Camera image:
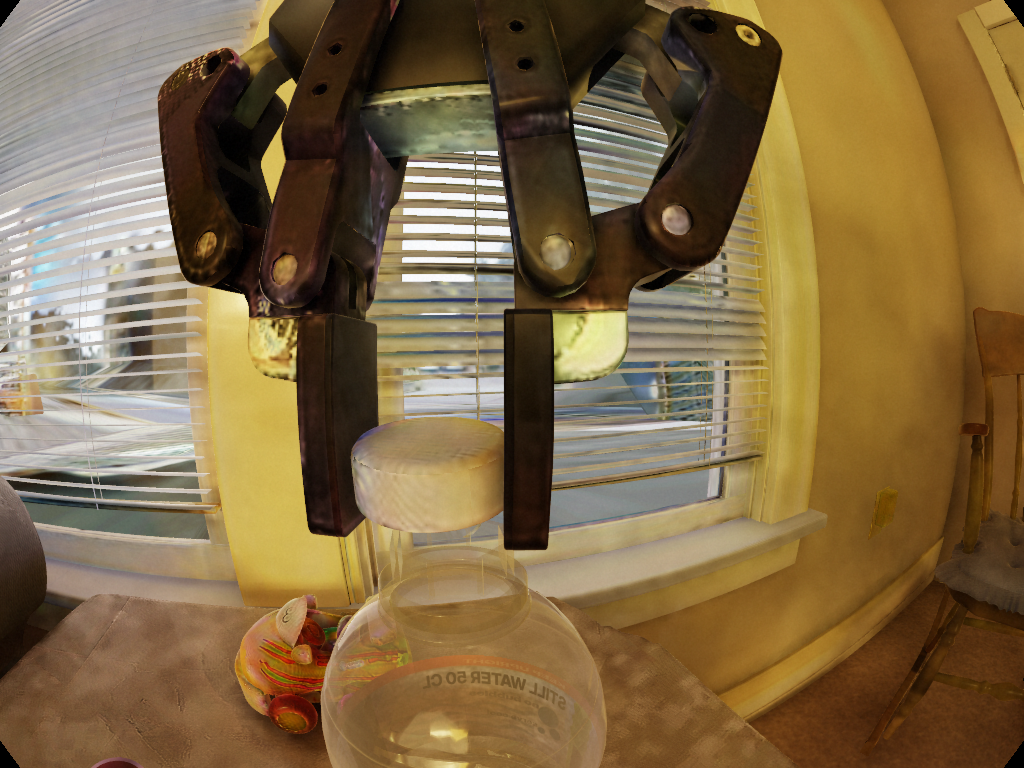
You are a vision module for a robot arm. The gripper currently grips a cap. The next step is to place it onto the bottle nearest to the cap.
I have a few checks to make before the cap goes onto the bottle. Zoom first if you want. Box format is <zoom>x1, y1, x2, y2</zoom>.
<zoom>310, 370, 570, 630</zoom>
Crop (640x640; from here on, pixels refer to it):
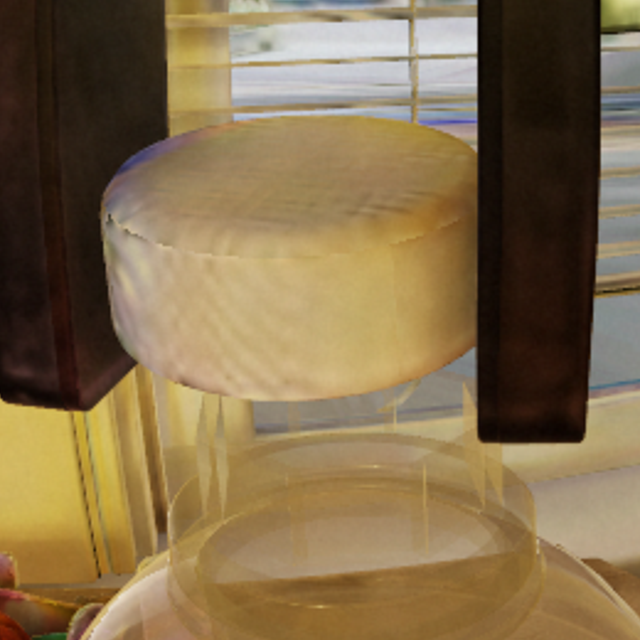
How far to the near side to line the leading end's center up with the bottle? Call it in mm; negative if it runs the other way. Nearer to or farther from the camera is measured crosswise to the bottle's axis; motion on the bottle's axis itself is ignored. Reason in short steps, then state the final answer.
Leading end at (306, 301), bottle at (346, 409)
Gap along the axis ≈ 8.3 mm
Pushed straight on, it lands at (311, 403)
Its miss has a component of 7.4 px to the far side
Scale that way ≈ 5.04 px/mm
Offset = 7.4 / 5.04 = 1.5 mm
Final answer: +1.5
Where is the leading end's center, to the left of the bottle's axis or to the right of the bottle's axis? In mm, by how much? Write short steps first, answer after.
Leading end at (306, 301), bottle at (346, 409)
Gap along the axis ≈ 8.3 mm
Pushed straight on, it lands at (311, 403)
Its miss has a component of 34.6 px left
Scale that way ≈ 13.09 px/mm
Offset = 34.6 / 13.09 = 2.6 mm
Final answer: left, 2.6 mm
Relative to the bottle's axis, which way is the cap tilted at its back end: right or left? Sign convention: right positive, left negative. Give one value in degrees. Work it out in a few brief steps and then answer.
Leading end at (306, 301)
10 mm back along its center line: (297, 176)
If it were straight, that would be at (301, 170)
The difference has a component of 3.9 px left
At about 13.75 px/mm, that's 3.9 / 13.75 = 0.3 mm
Its back end leans asin(0.3 / 10) = 2° that way, so its leading end points right
Final answer: -2
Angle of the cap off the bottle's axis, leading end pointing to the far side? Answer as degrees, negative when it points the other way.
+9
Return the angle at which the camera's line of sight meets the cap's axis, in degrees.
64 deg
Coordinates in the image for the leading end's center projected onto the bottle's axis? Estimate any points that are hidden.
(342, 306)
